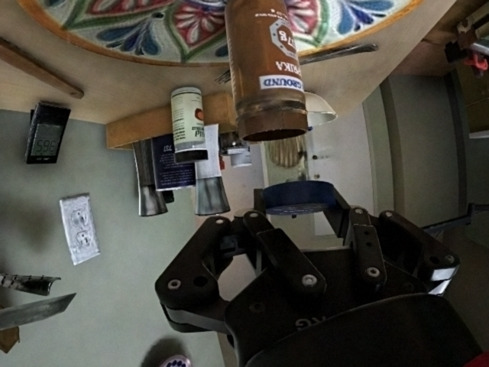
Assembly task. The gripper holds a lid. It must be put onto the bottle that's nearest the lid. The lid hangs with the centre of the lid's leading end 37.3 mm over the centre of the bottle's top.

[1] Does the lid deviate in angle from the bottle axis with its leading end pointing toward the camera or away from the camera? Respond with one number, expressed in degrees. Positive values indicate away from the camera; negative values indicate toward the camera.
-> +19.2

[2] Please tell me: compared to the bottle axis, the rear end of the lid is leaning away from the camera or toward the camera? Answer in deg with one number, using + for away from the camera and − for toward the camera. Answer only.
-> -19.2

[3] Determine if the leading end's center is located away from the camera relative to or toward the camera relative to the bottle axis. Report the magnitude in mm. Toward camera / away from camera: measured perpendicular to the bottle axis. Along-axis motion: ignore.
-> Unclear from this view: somewhere between 10.0 mm away and 29.0 mm away. A closer look or another angle would help.

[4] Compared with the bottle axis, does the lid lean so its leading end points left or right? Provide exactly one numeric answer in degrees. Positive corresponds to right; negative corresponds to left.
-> +1.0
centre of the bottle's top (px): x=274, y=136
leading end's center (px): x=297, y=190
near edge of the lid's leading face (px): x=298, y=180
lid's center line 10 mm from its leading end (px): x=298, y=205
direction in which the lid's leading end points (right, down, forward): [-0.03, -0.96, 0.27]
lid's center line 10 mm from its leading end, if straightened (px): x=298, y=205
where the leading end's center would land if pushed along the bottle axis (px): x=291, y=136
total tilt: 19.2°
